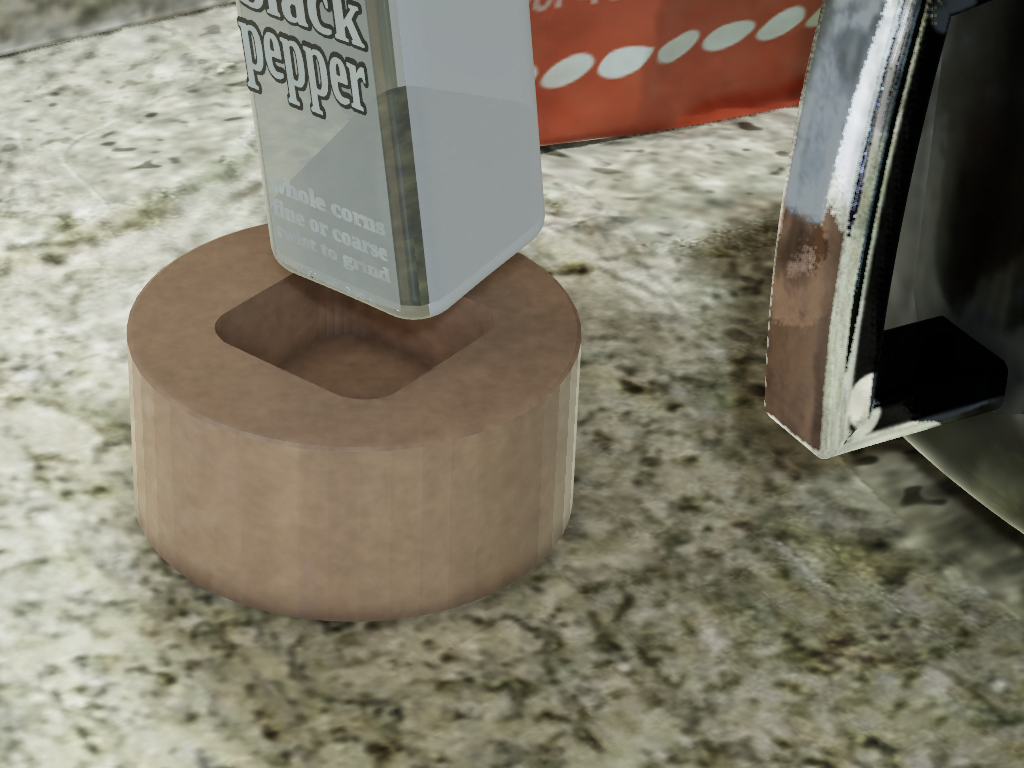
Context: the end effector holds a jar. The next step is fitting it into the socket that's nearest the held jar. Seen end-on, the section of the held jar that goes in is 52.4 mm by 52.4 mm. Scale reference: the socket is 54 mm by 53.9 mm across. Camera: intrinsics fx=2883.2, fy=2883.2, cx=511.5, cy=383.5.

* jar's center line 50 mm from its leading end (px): (388, 69)
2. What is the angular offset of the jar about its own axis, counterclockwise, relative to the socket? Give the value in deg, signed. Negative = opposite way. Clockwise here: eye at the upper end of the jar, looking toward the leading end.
-1
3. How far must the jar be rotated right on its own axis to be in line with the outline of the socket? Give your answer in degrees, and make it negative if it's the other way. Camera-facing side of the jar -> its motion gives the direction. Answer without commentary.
1
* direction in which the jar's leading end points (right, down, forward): [0.07, 0.78, 0.62]
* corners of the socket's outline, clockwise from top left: (195, 329), (342, 244), (512, 317), (369, 409)
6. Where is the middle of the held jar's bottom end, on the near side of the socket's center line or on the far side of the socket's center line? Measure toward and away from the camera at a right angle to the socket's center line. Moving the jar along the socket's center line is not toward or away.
far side
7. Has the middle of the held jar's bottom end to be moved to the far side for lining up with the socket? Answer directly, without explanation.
no
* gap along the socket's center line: 17.9 mm
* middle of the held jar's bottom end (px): (409, 247)
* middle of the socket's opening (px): (355, 323)
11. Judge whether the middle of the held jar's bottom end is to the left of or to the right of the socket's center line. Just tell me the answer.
right
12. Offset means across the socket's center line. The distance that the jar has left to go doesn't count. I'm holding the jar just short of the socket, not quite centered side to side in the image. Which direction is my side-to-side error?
Rightward.
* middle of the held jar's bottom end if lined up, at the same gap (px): (355, 259)
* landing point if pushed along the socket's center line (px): (408, 311)
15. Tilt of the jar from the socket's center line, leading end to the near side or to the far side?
far side
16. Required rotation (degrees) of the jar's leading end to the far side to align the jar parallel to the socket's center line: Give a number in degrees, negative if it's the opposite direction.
-6
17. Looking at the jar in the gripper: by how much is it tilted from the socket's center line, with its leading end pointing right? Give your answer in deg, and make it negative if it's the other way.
6
